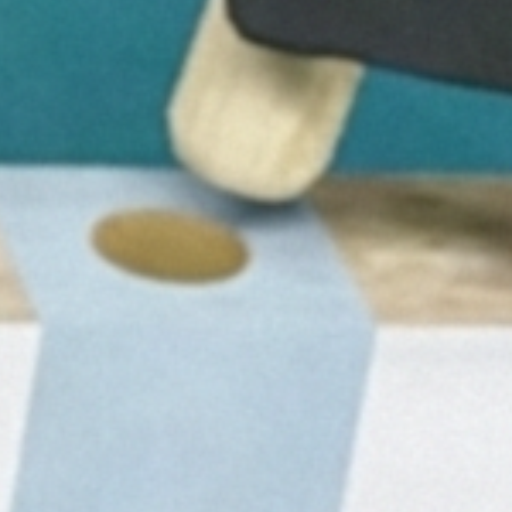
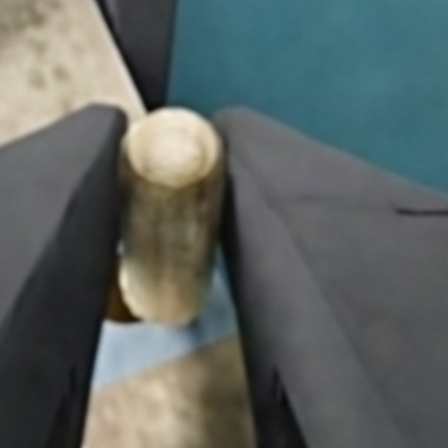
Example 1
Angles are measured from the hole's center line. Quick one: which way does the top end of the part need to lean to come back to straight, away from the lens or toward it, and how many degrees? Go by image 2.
Away from the lens, 12°
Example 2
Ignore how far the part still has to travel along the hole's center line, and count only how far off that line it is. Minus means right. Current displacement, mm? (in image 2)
-3 mm
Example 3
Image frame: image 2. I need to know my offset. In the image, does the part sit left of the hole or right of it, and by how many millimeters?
Right of it, 3 mm
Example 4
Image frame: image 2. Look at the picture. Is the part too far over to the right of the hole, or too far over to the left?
right
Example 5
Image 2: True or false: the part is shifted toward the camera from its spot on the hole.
True
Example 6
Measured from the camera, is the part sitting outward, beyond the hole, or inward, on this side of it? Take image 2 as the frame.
Inward
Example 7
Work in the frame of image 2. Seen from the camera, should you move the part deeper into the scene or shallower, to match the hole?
Deeper
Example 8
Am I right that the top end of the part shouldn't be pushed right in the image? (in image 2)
Yes
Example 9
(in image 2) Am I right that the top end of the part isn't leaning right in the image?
No
